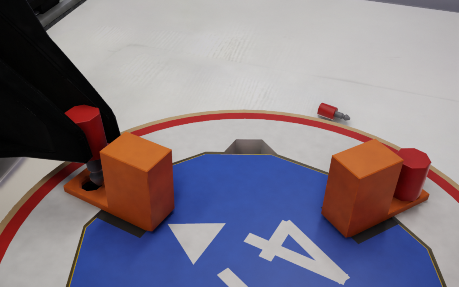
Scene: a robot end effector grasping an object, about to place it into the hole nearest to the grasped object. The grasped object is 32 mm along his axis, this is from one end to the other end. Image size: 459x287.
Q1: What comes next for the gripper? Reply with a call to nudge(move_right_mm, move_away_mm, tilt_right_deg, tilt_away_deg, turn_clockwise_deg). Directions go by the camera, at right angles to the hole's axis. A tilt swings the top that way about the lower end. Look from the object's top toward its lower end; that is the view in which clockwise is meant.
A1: nudge(-3.0, 3.4, 4, -4, 0)
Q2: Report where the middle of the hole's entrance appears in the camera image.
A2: [91, 182]
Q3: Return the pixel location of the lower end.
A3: [100, 184]
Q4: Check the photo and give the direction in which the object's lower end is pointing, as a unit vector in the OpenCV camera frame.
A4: [0.06, 0.82, 0.57]
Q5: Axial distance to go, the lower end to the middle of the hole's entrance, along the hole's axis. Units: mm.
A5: 1.4 mm
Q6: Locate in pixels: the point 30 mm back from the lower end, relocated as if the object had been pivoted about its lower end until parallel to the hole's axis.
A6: [88, 118]
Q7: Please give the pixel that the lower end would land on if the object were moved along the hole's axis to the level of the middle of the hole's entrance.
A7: [100, 186]
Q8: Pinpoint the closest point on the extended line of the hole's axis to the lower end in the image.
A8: [91, 179]
